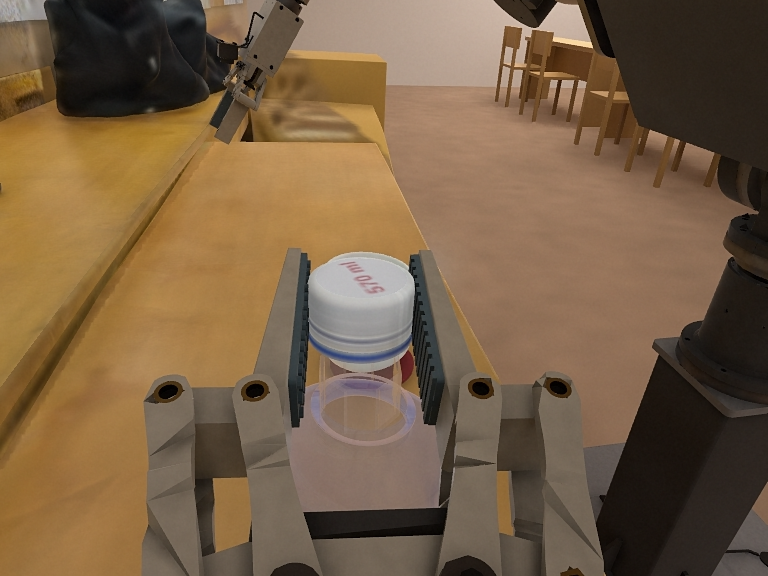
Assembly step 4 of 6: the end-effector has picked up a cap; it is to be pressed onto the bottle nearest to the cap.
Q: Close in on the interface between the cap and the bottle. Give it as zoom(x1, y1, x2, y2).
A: zoom(280, 250, 450, 420)
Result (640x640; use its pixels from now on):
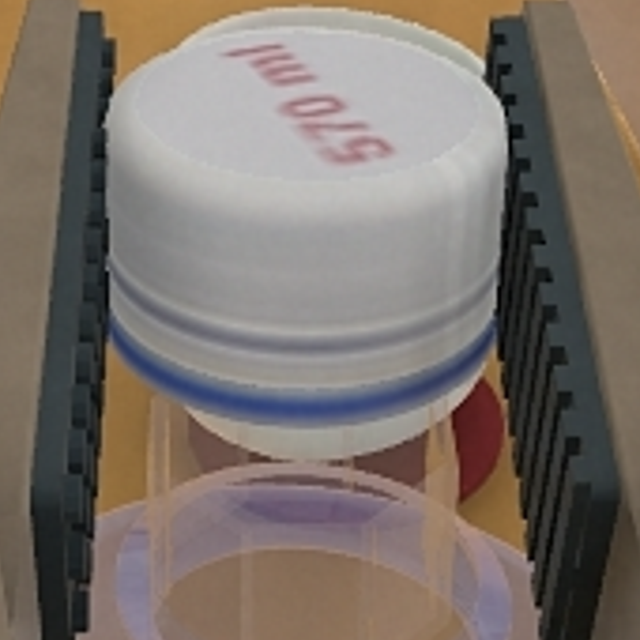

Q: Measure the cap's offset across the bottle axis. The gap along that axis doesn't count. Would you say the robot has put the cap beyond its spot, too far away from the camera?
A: Yes

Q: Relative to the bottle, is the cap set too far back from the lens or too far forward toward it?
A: Too far back from the lens, 5.0 mm.

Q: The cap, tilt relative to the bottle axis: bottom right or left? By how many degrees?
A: left, 0.7°

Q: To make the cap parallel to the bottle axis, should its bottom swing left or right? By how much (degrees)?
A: right, 0.7°

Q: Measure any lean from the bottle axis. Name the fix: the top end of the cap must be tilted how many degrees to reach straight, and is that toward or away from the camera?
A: 2.6 degrees toward the camera

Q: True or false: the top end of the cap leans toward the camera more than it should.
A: False
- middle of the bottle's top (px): (300, 433)
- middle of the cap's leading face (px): (302, 316)
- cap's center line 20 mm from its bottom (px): (307, 109)
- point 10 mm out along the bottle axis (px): (301, 338)
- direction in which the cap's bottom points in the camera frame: [-0.04, 0.89, 0.45]

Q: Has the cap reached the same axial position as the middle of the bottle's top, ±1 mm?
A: no
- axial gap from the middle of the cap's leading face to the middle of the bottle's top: 8.8 mm
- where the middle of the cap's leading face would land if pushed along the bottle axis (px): (301, 398)
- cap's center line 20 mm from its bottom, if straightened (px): (304, 114)
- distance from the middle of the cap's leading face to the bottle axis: 5.0 mm
